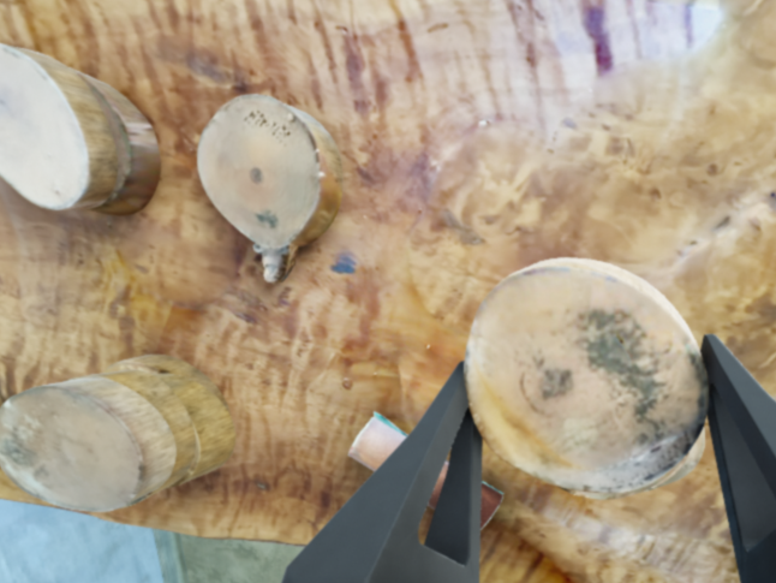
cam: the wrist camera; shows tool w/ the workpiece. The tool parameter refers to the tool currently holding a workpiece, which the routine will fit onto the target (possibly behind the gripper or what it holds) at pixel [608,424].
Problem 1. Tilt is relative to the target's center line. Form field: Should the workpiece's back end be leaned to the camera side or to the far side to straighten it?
The back end should be leaned 3° to the camera side.
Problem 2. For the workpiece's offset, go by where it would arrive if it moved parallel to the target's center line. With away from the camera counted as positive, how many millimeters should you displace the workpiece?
31.5 mm
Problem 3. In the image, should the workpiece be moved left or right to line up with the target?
Right
